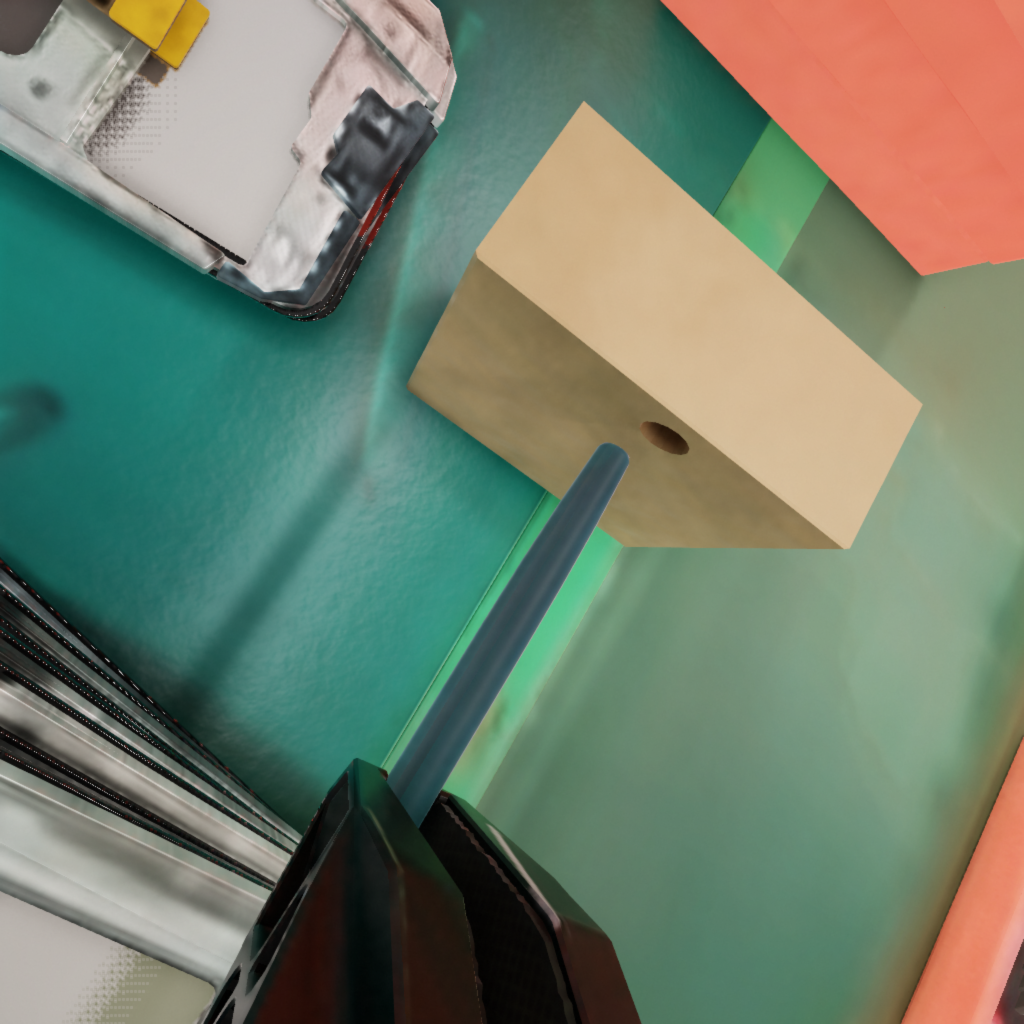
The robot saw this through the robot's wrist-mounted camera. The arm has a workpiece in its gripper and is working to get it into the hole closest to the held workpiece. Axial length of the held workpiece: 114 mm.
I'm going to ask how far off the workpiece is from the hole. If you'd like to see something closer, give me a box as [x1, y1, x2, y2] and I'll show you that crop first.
[450, 310, 830, 690]
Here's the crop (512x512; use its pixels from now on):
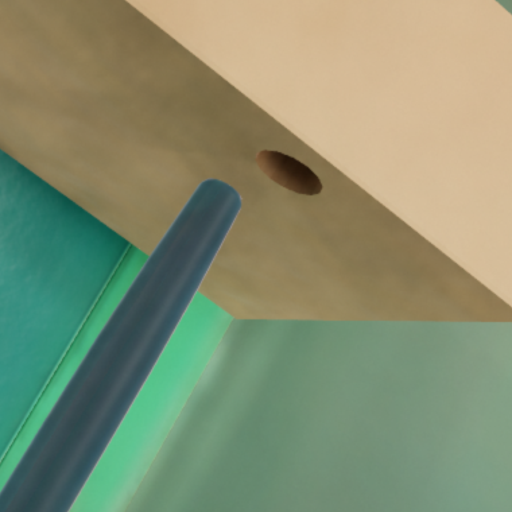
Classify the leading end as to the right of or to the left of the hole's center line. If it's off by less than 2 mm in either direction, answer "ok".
left
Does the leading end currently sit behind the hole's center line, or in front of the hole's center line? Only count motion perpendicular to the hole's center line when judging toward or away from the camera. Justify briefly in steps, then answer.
Leading end at [225, 187], hole at [288, 173]
Gap along the axis ≈ 7.0 mm
Pushed straight in, it lands at [257, 135]
Its miss has a component of 16.8 px toward the viewer
Scale that way ≈ 3.77 px/mm
Offset = 16.8 / 3.77 = 4.5 mm
Final answer: in front
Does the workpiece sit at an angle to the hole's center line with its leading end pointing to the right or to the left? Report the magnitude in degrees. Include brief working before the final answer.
Leading end at [225, 187]
30 mm back along its center line: [80, 426]
If it were straight, that would be at [79, 425]
The difference has a component of 2.0 px to the right
At about 9.89 px/mm, that's 2.0 / 9.89 = 0.2 mm
Its back end leans asin(0.2 / 30) = 0° that way
Final answer: 0 degrees
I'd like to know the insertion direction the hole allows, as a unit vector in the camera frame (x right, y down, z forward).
[0.53, -0.83, 0.20]
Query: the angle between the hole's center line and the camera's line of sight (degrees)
66
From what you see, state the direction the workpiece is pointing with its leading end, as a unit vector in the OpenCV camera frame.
[0.52, -0.83, 0.20]
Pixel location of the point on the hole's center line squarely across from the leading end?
[258, 223]
